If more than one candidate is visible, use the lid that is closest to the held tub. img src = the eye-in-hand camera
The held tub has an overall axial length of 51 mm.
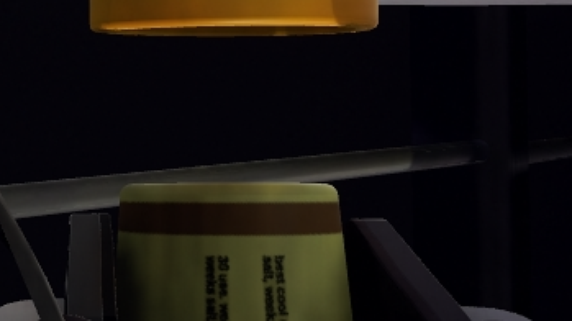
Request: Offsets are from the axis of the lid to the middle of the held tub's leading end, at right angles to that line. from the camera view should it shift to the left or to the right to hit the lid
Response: to the right

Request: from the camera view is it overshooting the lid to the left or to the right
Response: to the left

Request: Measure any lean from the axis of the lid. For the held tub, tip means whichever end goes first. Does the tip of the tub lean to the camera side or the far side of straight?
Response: It leans to the far side, by 7°.

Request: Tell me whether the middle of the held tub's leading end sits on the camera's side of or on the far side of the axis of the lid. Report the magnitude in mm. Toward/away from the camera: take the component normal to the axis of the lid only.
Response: Can't tell exactly from this view: probably between 25.0 mm to the camera's side and 2.0 mm to the far side. A closer look or another angle would help.
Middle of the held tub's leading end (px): [226, 183]
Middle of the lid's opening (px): [230, 30]
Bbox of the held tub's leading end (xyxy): [120, 182, 336, 184]
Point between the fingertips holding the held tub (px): [222, 259]
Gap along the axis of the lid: 27.2 mm
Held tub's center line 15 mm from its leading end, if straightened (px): [226, 269]
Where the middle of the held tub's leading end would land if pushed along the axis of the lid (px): [225, 29]
